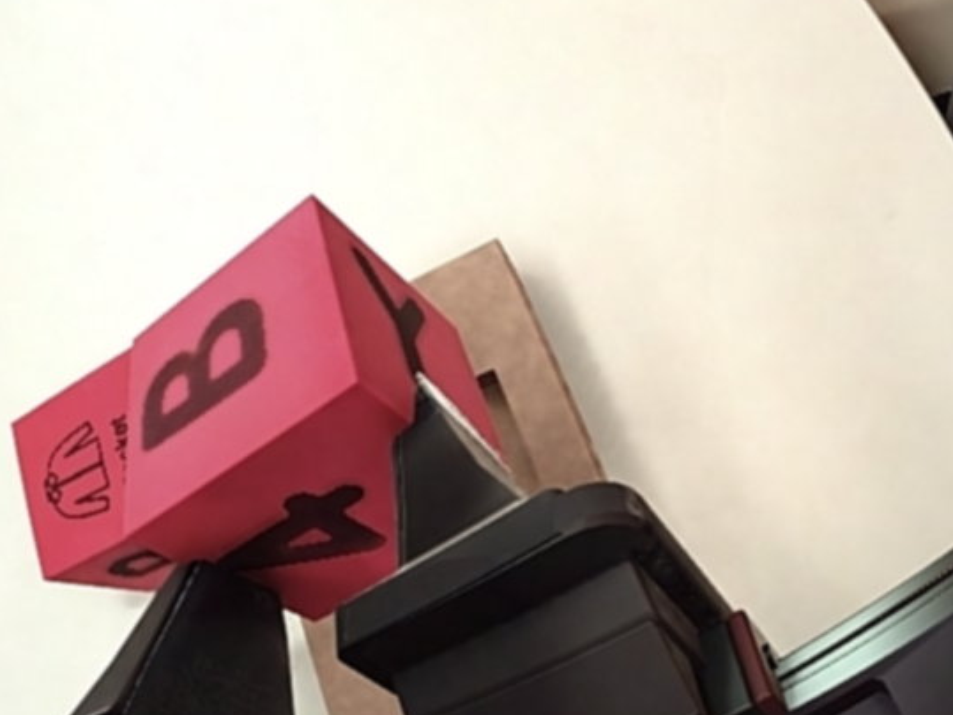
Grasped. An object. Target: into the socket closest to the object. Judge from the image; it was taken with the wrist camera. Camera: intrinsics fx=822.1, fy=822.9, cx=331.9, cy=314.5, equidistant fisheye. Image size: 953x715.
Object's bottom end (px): [390, 472]
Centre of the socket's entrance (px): [431, 510]
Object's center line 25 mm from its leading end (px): [313, 419]
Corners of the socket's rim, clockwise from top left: [306, 453], [494, 367], [575, 571], [366, 650]
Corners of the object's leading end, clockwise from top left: [289, 442], [458, 327], [524, 509], [314, 624]
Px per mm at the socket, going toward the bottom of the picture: 4.0
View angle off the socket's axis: 19°
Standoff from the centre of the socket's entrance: 35.4 mm
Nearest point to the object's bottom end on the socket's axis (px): [380, 491]
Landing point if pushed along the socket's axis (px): [439, 494]
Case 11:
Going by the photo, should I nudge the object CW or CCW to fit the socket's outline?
Nudge it 4° CW.
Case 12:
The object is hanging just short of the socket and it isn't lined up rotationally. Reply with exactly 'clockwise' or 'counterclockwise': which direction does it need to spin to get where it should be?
clockwise
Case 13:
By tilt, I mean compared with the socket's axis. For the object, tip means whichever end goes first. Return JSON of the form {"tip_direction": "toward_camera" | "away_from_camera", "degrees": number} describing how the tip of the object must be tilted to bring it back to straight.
{"tip_direction": "away_from_camera", "degrees": 22}
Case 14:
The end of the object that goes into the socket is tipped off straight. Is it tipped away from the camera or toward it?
toward
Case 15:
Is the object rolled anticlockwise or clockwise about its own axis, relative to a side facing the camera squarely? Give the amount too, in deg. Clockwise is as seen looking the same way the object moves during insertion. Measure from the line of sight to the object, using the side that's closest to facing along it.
33° clockwise
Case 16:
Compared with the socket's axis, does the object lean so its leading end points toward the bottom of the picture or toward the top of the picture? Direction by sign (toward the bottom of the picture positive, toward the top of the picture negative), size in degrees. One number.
8
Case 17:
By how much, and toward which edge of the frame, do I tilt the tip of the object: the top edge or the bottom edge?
8° toward the top edge
